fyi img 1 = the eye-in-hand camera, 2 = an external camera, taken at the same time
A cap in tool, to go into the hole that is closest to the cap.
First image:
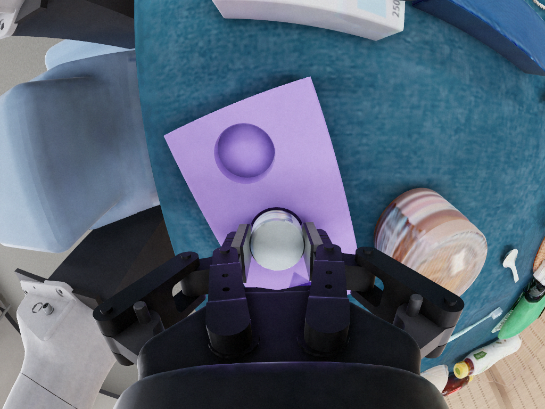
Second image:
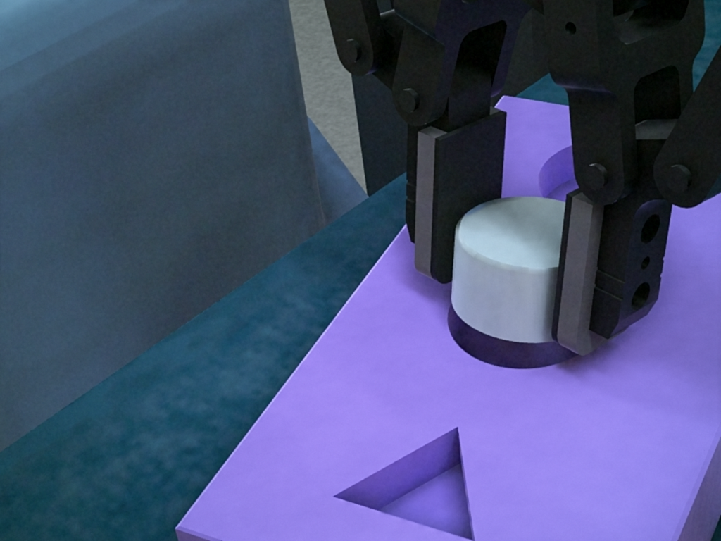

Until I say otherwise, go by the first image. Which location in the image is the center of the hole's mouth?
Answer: (276, 231)

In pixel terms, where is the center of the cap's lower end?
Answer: (276, 234)

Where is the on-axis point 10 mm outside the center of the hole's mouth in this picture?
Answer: (277, 240)

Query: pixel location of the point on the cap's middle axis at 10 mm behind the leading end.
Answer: (277, 241)

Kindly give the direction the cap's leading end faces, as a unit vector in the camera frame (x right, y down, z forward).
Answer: [0.00, -0.27, 0.96]

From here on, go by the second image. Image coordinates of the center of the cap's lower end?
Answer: (525, 300)

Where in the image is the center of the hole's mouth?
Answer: (526, 313)

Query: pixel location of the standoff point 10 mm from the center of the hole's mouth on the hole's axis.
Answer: (524, 279)

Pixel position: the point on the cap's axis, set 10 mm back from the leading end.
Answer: (529, 262)

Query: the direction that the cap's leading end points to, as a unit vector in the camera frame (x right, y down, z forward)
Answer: [-0.02, 0.86, 0.51]

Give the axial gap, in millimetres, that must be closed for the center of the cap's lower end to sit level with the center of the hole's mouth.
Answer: 4 mm

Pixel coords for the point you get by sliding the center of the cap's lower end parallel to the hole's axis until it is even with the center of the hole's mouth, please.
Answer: (526, 313)

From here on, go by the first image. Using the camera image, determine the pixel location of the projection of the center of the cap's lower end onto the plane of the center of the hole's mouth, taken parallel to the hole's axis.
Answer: (276, 231)

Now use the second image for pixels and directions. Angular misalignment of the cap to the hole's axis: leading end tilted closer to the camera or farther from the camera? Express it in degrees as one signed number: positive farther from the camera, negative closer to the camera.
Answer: -8

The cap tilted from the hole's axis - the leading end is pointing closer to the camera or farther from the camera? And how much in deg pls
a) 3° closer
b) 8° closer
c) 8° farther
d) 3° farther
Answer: b

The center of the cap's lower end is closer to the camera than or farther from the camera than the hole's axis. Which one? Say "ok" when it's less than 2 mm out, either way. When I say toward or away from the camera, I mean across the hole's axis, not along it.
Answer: ok

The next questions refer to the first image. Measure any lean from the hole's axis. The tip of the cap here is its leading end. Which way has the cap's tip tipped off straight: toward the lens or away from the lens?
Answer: Away from the lens, by 11°.

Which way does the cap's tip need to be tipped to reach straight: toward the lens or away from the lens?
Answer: Toward the lens, by 11°.
